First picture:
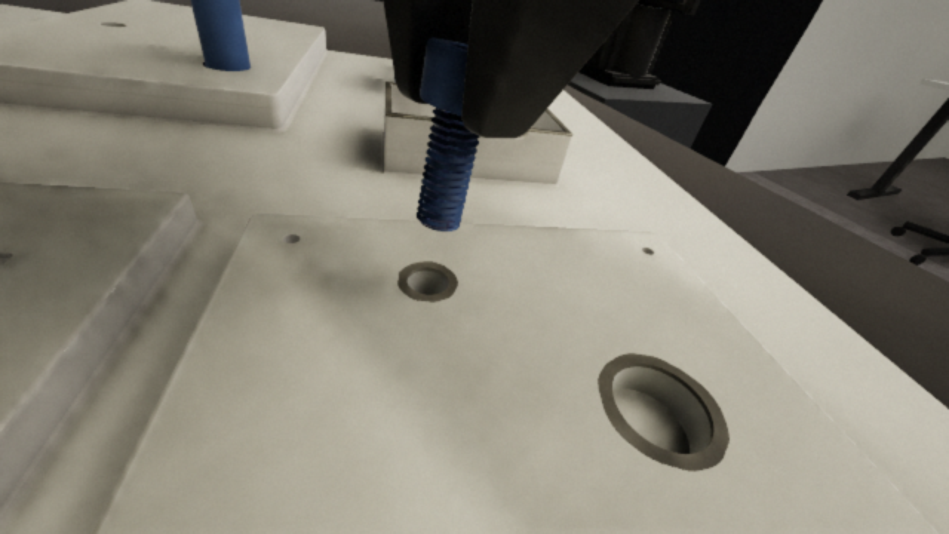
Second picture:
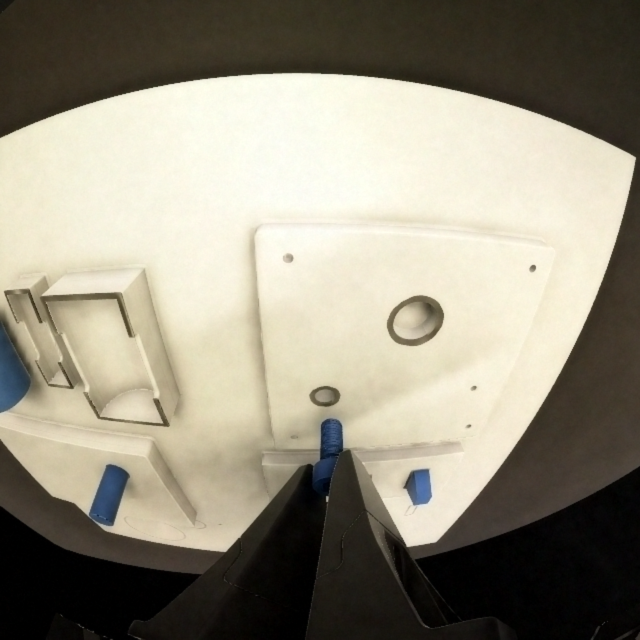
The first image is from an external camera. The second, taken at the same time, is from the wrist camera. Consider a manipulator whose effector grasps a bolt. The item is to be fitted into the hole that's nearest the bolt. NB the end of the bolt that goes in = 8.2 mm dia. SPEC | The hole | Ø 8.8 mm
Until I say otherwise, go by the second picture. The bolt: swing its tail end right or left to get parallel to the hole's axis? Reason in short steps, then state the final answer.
Leading end at (331, 425)
20 mm back along its center line: (331, 467)
If it were straight, that would be at (335, 469)
The difference has a component of 3.5 px left
At about 2.92 px/mm, that's 3.5 / 2.92 = 1.2 mm
Its tail end leans asin(1.2 / 20) = 3° that way, so its leading end points right
Answer: right
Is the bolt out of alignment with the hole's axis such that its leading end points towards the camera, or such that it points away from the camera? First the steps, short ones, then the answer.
Leading end at (331, 425)
20 mm back along its center line: (331, 467)
If it were straight, that would be at (335, 469)
The difference has a component of 2.3 px towards the camera
At about 1.44 px/mm, that's 2.3 / 1.44 = 1.6 mm
Its tail end leans asin(1.6 / 20) = 5° that way, so its leading end points away from the camera
Answer: away
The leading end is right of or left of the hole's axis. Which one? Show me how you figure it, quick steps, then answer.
Leading end at (331, 425), hole at (325, 396)
Gap along the axis ≈ 15.8 mm
Pushed straight in, it lands at (329, 396)
Its miss has a component of 3.9 px right
Scale that way ≈ 2.39 px/mm
Offset = 3.9 / 2.39 = 1.6 mm
Answer: right
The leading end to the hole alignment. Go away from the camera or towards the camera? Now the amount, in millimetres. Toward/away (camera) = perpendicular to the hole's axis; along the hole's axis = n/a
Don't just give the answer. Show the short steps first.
The second picture: leading end at (331, 425), hole at (325, 396)
The first picture: leading end at (438, 220), hole at (428, 280)
Let g be the gap along the axis, d the offset away from the second picture's camera, and s the offset to the right in the second picture
s ≈ 1.6 mm
In the second picture it looks 11.5 mm out along the axis: 0.73 g + 0.68 d - 0.01 s = 11.5
In the first picture it looks 0.5 mm across the axis (right is positive): -0.97 d + 0.25 s = 0.5
Solving: g = 15.9 mm, d = -0.1 mm
Answer: away, 0.1 mm
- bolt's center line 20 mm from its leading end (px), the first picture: (460, 108)
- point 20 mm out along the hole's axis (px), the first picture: (438, 196)
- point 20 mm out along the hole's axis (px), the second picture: (328, 434)
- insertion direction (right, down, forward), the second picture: [-0.04, -0.55, 0.83]
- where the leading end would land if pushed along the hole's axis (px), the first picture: (429, 285)
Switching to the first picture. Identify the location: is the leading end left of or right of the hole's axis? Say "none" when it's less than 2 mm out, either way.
none
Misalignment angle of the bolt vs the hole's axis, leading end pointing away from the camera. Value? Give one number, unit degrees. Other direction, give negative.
-4
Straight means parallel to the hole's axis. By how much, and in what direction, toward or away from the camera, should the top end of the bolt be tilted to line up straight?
4° toward the camera
